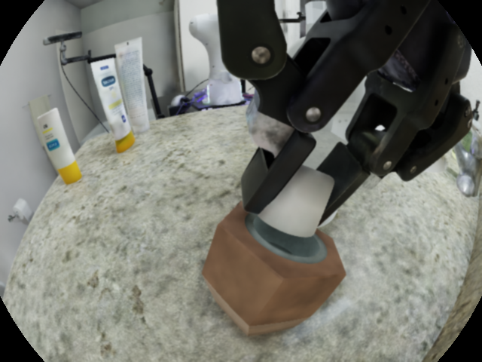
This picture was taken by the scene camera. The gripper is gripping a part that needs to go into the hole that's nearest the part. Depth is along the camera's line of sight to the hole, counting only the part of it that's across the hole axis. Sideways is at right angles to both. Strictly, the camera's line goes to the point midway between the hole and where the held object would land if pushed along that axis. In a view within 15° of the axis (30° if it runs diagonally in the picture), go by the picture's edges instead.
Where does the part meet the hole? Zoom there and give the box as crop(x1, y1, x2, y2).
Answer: crop(220, 130, 360, 270)
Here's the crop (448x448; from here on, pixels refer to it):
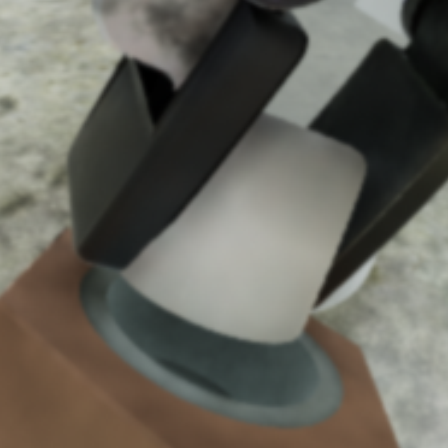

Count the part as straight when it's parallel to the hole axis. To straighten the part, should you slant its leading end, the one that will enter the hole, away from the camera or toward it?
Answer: away

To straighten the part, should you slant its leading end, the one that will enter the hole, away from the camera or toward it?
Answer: away

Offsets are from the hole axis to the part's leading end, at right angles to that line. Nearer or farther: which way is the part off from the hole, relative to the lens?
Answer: Farther

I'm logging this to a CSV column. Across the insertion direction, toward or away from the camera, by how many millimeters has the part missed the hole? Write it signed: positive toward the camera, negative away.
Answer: -3.8

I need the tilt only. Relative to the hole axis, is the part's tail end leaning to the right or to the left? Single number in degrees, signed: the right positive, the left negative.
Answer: -2

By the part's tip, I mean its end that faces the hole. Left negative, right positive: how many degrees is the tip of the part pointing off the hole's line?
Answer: 2°
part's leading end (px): (209, 293)
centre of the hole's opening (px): (216, 331)
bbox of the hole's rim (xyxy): [107, 271, 319, 407]
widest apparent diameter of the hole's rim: 232 px
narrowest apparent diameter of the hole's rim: 98 px
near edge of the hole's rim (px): (192, 384)
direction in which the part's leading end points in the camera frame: [-0.32, 0.93, 0.17]
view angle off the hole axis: 66°
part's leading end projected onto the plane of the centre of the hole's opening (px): (200, 311)
